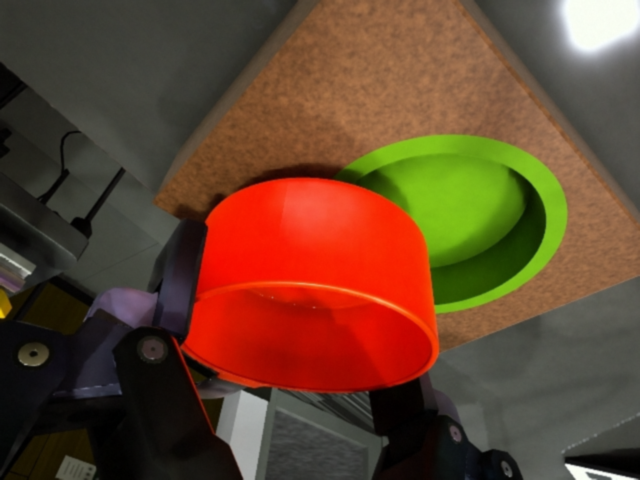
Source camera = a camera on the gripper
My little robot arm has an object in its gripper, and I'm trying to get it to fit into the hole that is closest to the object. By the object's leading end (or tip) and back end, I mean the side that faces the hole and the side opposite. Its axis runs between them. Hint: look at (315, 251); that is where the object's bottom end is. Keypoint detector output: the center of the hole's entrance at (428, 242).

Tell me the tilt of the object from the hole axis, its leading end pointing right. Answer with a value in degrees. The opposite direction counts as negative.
1.0
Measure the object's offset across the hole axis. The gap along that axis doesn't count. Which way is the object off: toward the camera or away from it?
Toward the camera, 12.1 mm.
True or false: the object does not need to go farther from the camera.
False
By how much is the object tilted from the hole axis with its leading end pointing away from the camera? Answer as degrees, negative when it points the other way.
-7.0
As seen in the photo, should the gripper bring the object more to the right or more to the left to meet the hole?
It should bring it more to the right.
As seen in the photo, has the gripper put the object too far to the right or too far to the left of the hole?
It has put it too far to the left.
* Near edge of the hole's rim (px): (439, 152)
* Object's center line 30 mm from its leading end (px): (305, 338)
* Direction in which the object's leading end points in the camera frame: [0.09, -0.80, 0.59]
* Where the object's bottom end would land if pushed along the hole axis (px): (318, 219)
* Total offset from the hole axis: 39.9 mm
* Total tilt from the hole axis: 7.0°
